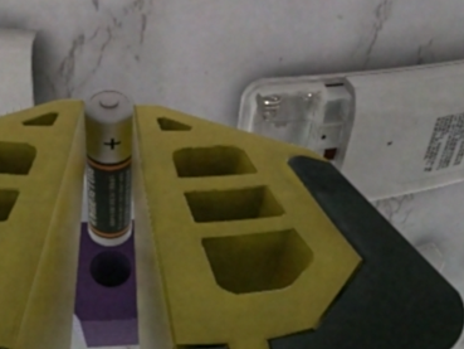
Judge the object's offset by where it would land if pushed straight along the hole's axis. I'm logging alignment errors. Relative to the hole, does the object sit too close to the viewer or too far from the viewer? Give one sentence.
It sits too far from the viewer.
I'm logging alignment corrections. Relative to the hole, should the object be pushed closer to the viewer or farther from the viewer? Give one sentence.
It should be pushed closer to the viewer.
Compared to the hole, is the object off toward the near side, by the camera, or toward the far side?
Toward the far side, 3.4 mm.
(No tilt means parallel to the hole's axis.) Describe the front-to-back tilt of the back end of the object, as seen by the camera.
Leaning away from the camera
